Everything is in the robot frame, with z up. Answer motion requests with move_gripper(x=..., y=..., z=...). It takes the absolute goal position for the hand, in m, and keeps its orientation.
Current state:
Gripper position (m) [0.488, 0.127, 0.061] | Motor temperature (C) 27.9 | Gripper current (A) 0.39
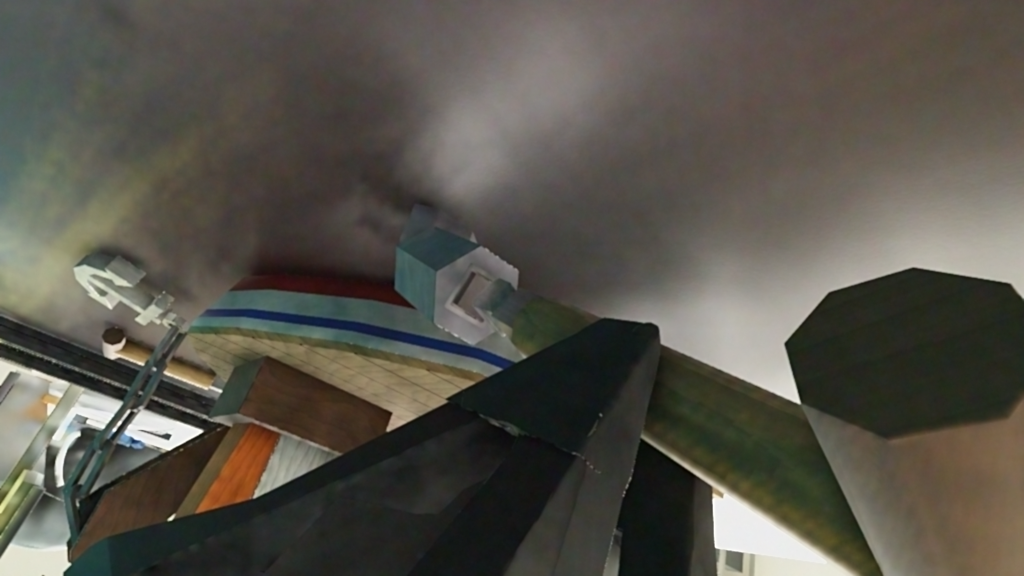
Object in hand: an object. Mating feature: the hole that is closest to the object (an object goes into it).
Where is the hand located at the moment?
[0.488, 0.127, 0.061]
